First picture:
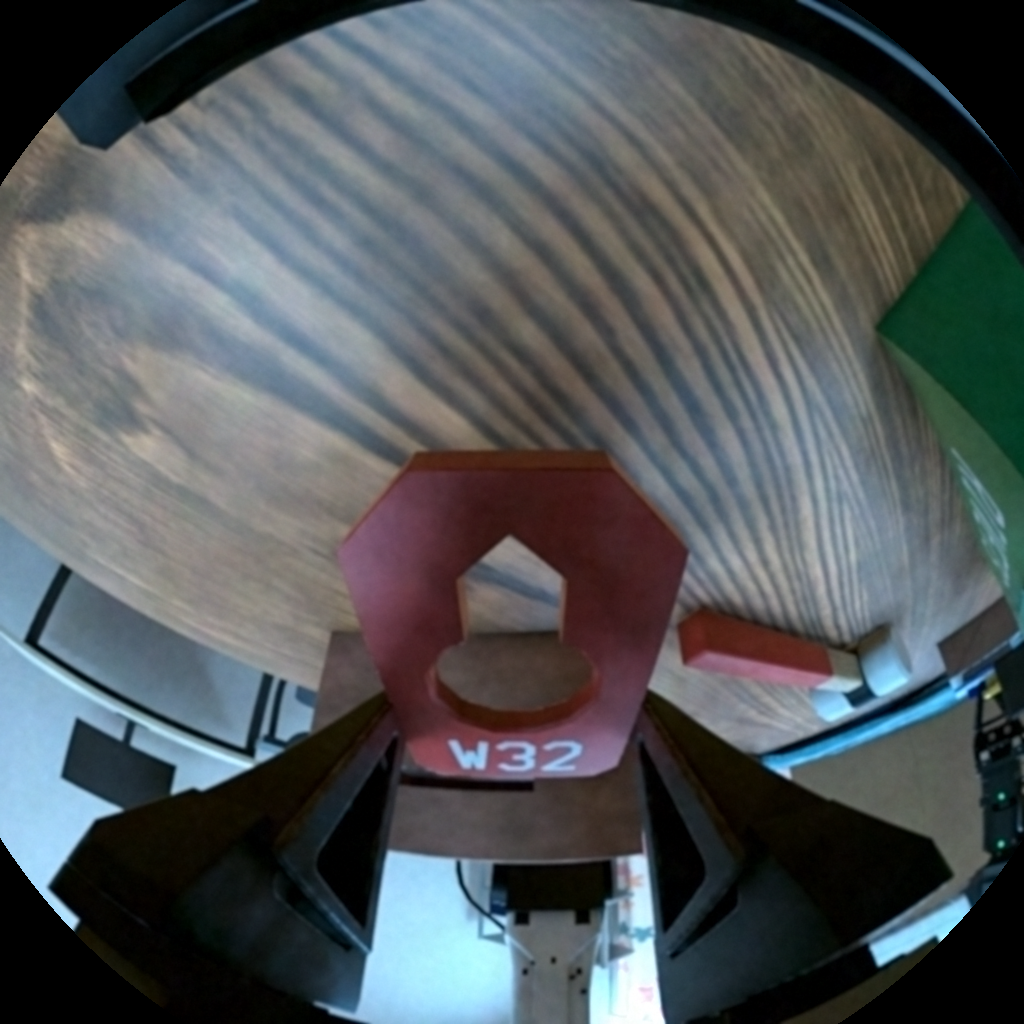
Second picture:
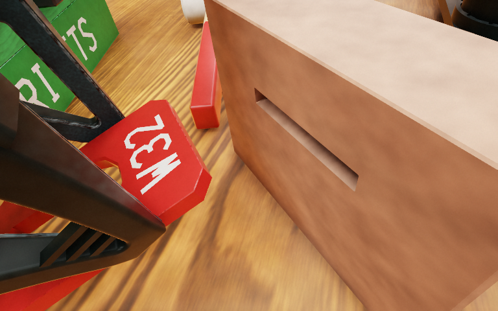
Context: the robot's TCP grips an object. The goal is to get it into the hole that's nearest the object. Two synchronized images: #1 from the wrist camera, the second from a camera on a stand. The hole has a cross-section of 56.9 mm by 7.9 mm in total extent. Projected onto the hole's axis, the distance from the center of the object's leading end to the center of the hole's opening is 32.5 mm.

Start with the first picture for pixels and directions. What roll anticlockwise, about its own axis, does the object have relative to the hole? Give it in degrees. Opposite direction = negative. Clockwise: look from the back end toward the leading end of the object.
0
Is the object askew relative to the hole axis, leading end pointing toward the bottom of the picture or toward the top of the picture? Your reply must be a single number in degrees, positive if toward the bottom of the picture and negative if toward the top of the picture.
17
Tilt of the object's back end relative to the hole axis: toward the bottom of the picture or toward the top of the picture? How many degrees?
Up, 17 degrees
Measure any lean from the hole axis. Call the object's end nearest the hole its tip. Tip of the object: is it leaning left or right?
Left.
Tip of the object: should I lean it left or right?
Right.
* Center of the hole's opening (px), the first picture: (455, 780)
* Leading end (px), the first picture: (516, 766)
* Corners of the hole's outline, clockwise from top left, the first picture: (384, 764), (533, 771), (534, 791), (382, 783)
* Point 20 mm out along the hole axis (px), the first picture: (442, 773)
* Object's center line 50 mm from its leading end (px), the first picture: (514, 664)
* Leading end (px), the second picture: (186, 134)
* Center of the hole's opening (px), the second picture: (297, 132)
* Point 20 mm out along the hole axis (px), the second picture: (248, 156)
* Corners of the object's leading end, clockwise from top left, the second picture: (164, 97), (174, 108), (214, 180), (204, 170)
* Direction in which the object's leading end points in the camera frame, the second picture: [0.82, -0.57, 0.02]
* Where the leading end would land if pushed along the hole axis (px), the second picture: (259, 101)
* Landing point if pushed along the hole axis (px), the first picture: (524, 778)
